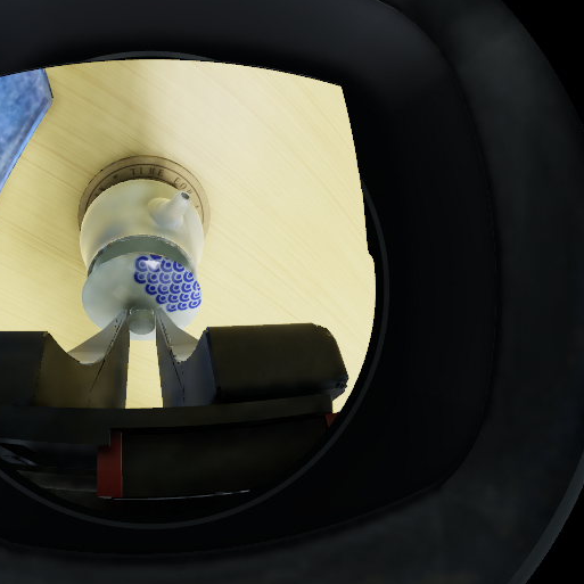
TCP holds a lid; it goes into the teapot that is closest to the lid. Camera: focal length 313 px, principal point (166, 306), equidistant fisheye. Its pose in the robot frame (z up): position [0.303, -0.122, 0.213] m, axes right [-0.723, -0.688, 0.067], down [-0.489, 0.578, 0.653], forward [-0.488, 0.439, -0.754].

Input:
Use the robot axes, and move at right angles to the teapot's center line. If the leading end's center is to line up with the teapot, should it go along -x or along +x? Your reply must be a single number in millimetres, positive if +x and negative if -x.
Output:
-0.1
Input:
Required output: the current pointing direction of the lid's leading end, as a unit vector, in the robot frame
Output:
[0.05, -0.08, -1.00]
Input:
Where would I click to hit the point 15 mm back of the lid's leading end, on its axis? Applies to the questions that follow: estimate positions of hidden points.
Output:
(141, 308)
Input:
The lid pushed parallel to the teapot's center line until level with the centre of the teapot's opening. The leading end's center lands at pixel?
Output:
(141, 284)
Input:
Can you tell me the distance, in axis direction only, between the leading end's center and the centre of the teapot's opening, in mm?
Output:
3.8
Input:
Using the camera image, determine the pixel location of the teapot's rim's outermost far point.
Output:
(142, 322)
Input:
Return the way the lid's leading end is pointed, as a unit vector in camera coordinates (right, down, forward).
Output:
[-0.05, -0.72, 0.69]
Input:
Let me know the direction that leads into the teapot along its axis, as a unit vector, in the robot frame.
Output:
[0.00, 0.00, -1.00]
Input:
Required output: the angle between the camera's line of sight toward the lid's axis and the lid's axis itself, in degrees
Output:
43
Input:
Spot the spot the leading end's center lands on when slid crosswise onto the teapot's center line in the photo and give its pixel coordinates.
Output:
(142, 288)
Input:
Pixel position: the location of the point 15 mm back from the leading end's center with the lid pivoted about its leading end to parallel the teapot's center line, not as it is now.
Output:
(142, 306)
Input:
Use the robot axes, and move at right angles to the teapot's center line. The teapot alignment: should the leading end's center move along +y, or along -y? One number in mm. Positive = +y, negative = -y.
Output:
-0.1
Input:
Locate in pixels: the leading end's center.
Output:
(141, 288)
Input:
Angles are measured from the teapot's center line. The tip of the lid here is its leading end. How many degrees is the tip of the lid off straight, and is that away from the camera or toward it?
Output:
5°, toward the camera
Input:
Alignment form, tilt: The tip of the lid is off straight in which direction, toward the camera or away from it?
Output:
The tip is off straight by 5° toward the camera.
